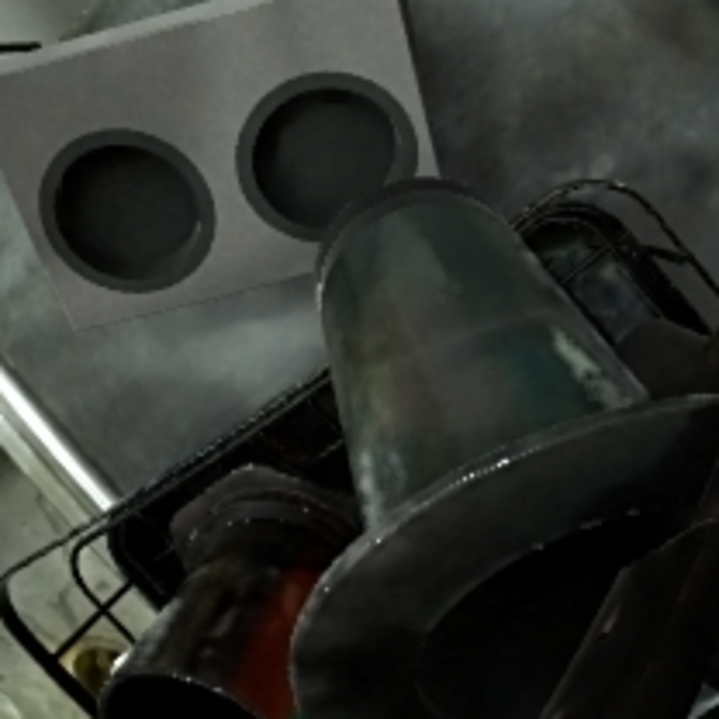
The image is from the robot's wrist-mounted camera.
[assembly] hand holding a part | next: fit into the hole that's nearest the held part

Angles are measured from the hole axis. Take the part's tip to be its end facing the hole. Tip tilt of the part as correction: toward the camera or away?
As correction, the tip should be tilted 6° toward the camera.
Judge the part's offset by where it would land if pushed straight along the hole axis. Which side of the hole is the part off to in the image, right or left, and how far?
Right, 14.3 mm
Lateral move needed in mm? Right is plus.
-14.3 mm
